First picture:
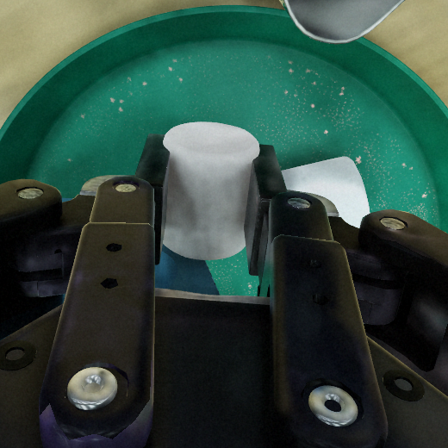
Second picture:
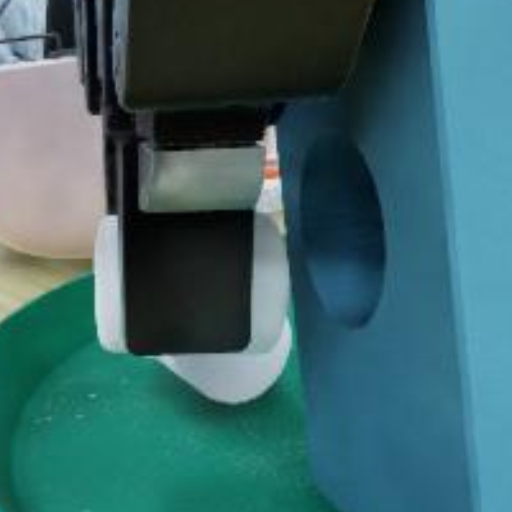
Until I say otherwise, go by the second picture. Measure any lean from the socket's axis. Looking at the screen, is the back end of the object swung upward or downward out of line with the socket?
upward

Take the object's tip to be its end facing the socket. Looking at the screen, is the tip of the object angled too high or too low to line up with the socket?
Too low

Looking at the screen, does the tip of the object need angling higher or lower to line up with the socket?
Higher

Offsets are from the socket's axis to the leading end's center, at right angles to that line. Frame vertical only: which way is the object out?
Toward the bottom

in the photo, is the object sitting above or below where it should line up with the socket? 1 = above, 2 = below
2

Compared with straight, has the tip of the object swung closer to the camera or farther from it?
farther

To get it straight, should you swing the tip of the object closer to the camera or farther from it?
closer

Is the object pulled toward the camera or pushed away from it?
pushed
